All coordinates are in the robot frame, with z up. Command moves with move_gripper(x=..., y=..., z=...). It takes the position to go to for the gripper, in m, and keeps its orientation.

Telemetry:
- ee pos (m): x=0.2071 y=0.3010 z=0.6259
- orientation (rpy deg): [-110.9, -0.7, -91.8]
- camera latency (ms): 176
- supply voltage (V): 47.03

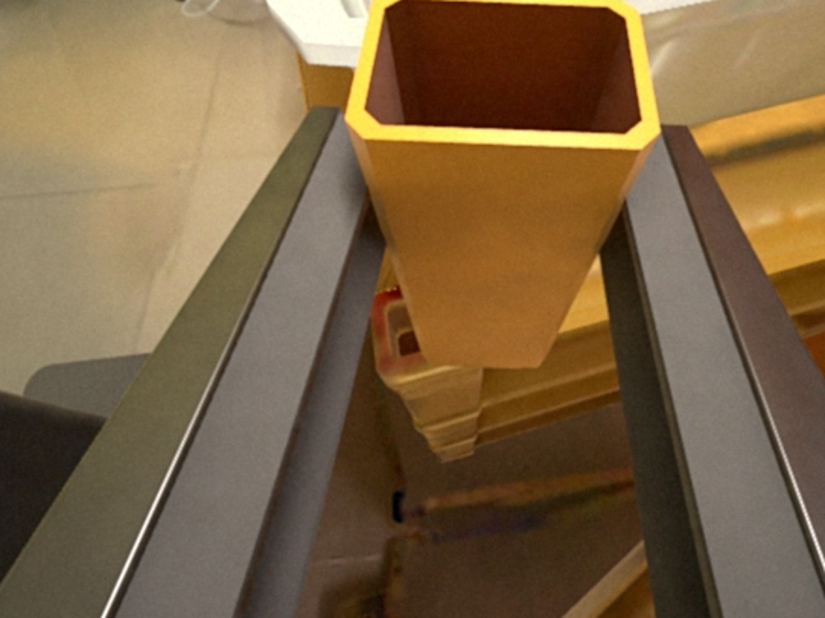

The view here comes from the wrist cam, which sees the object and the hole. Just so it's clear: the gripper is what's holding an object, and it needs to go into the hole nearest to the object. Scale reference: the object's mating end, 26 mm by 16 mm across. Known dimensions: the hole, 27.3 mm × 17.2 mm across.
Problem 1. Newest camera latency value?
176 ms
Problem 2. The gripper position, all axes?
x=0.2071 y=0.3010 z=0.6259
